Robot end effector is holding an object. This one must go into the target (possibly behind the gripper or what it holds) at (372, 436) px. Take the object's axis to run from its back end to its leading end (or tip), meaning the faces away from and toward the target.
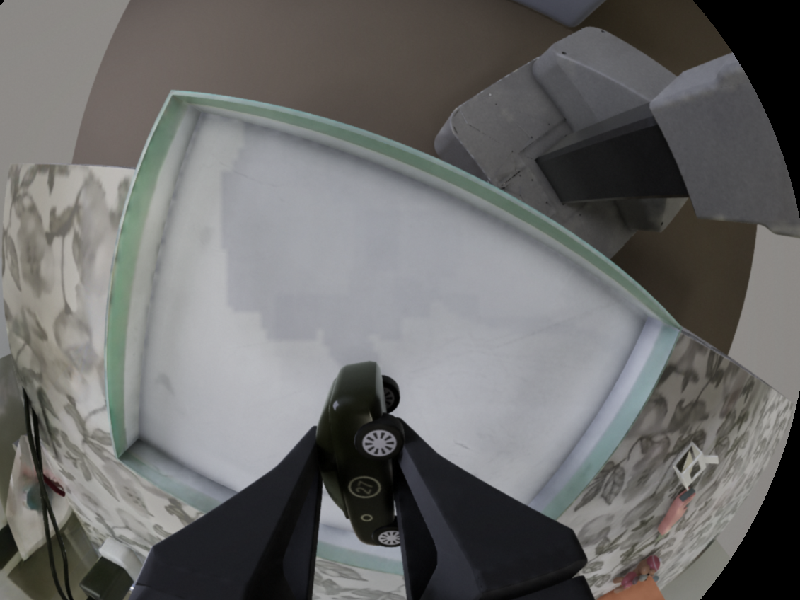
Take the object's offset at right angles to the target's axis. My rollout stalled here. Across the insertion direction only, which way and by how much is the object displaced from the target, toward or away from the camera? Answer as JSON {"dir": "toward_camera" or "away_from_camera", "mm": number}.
{"dir": "toward_camera", "mm": 13.5}

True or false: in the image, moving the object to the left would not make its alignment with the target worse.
True

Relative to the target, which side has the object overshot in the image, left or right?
Right
